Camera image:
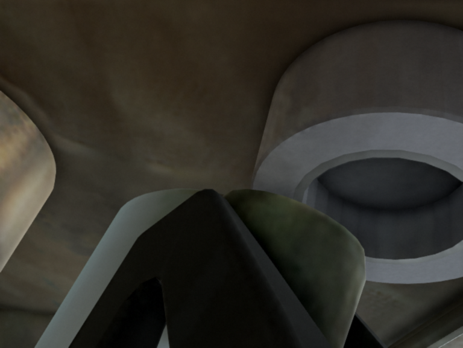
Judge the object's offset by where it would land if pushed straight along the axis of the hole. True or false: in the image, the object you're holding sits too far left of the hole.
True

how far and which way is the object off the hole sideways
13.4 mm left

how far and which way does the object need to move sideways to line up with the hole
13.4 mm right

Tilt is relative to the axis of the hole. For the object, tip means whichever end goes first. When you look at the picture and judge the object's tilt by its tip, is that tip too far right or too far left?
The tip is too far right.

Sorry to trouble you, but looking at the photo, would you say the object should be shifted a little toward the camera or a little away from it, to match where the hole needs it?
away

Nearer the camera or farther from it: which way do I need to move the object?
Farther from it.

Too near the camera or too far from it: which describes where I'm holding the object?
Too near the camera.

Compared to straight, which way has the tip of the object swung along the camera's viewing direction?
Toward the camera

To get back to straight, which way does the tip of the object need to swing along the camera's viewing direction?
Away from the camera

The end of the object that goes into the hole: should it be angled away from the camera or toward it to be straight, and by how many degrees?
Away from the camera, 10.8°
